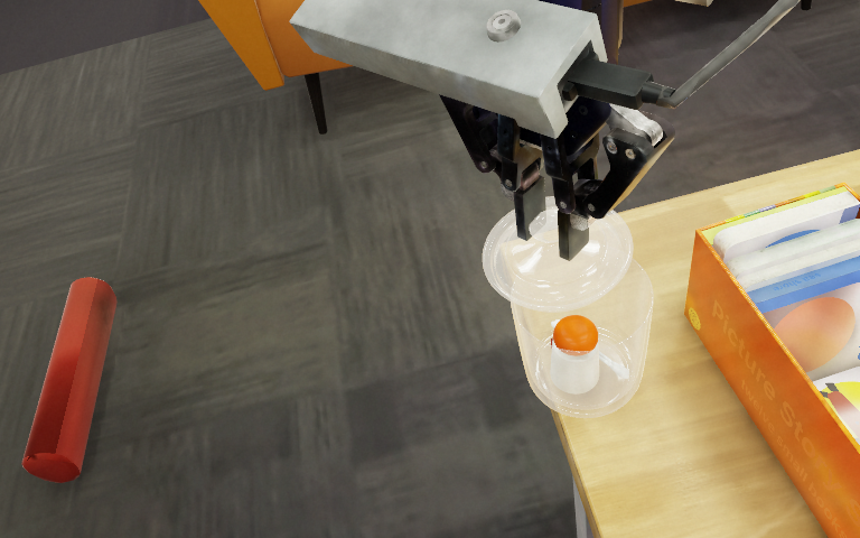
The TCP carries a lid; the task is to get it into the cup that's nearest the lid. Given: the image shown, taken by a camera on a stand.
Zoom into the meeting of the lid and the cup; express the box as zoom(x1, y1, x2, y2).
zoom(330, 90, 680, 440)
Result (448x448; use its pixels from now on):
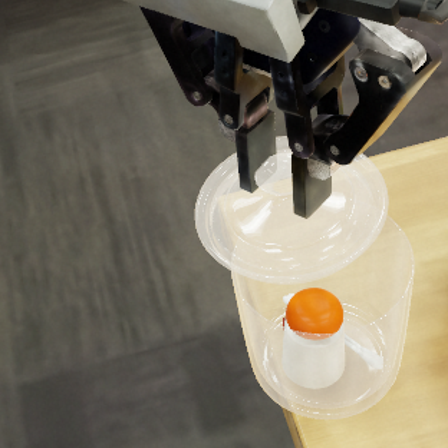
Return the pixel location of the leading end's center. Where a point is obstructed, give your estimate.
(291, 217)
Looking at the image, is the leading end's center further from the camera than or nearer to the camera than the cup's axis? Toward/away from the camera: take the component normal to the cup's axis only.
further
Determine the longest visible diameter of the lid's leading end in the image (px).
171
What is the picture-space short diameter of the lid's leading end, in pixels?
127
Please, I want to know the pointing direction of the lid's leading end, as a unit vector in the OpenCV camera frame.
[0.24, 0.63, 0.74]
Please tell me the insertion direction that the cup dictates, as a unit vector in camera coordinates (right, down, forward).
[0.18, 0.64, 0.74]
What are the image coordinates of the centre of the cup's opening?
(320, 261)
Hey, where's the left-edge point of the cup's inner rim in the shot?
(233, 265)
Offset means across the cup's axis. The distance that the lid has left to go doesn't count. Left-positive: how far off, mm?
13.2 mm
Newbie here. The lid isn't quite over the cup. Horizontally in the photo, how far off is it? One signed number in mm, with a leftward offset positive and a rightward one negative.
+13.2 mm
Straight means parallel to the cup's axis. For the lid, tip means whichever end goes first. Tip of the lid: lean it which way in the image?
Left
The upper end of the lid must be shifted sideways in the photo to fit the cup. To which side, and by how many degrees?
Right, 4°
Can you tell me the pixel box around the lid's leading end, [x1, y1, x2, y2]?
[208, 156, 377, 285]
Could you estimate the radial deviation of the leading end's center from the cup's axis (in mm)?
20.9
